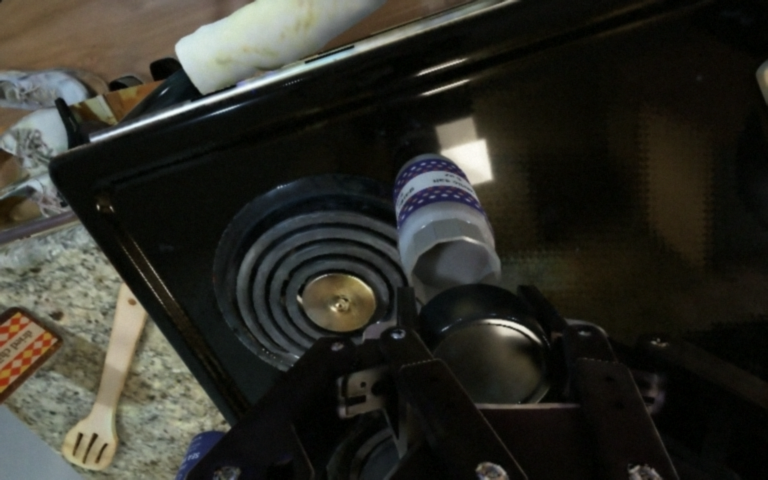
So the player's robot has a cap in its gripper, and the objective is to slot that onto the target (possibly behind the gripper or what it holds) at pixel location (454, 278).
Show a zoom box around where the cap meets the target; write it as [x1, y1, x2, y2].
[290, 140, 560, 410]
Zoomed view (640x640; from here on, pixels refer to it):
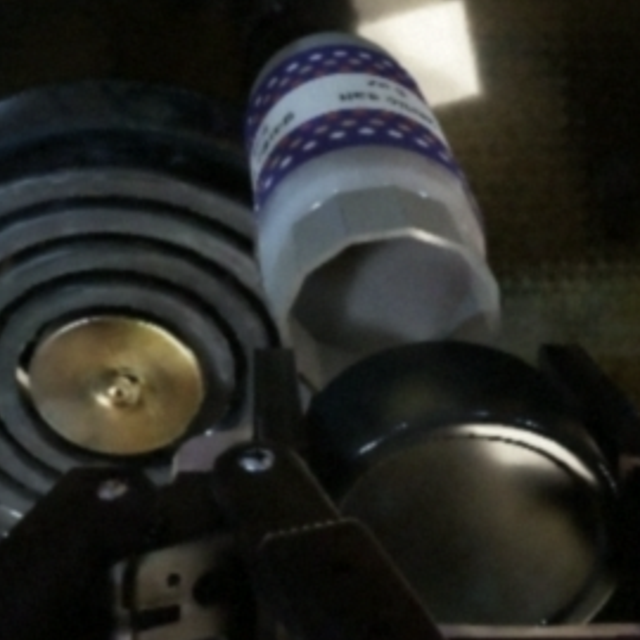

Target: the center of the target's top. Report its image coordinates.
x=389, y=327

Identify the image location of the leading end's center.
x=433, y=460

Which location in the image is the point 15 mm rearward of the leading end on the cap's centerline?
x=453, y=523

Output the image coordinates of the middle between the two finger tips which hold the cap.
x=411, y=392

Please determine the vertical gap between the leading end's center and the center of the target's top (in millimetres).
23 mm

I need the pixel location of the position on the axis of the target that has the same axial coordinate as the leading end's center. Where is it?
x=413, y=412

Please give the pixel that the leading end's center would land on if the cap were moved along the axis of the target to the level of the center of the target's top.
x=407, y=372

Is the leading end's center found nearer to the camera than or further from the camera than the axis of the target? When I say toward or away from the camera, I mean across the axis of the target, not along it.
Further

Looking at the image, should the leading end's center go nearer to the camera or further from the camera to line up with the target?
Nearer

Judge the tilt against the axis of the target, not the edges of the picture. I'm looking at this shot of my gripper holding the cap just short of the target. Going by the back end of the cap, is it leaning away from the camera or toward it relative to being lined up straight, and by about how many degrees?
Toward the camera, 6°
